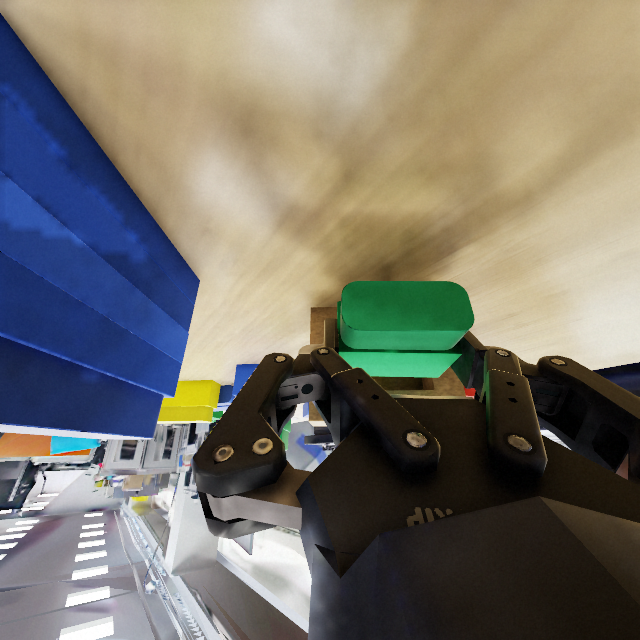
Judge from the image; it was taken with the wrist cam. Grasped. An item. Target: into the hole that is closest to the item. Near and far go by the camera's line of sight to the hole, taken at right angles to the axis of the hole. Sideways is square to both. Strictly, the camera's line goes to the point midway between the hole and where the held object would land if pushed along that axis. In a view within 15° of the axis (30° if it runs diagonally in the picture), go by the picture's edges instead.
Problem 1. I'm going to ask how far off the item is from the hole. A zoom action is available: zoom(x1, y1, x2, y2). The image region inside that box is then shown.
zoom(300, 260, 470, 430)
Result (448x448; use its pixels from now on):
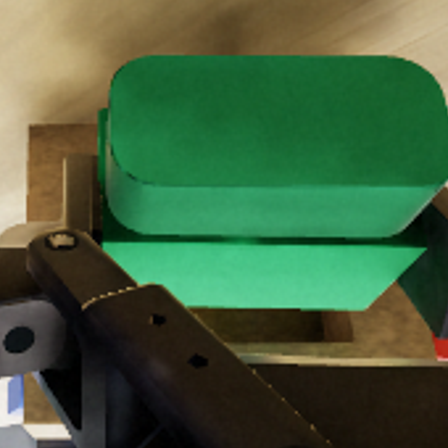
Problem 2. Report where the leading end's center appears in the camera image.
(224, 245)
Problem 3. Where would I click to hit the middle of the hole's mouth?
(217, 280)
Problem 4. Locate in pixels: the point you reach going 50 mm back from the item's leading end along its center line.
(268, 141)
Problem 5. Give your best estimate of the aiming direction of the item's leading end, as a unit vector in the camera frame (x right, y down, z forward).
[0.04, 0.50, 0.87]
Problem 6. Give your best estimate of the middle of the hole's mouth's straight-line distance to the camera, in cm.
19.8 cm
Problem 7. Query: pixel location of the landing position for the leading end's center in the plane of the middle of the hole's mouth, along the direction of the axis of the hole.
(216, 264)
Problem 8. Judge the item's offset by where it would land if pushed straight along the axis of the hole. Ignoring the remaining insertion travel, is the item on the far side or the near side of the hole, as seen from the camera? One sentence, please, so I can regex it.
It is on the far side.
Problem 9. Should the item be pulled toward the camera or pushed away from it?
pulled
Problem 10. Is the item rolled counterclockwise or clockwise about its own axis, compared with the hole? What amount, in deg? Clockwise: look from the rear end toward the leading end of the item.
clockwise, 1.8 deg
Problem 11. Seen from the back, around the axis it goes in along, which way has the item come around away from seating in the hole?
Clockwise
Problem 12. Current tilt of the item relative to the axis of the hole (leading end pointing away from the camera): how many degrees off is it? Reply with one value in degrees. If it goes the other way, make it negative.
-3.6
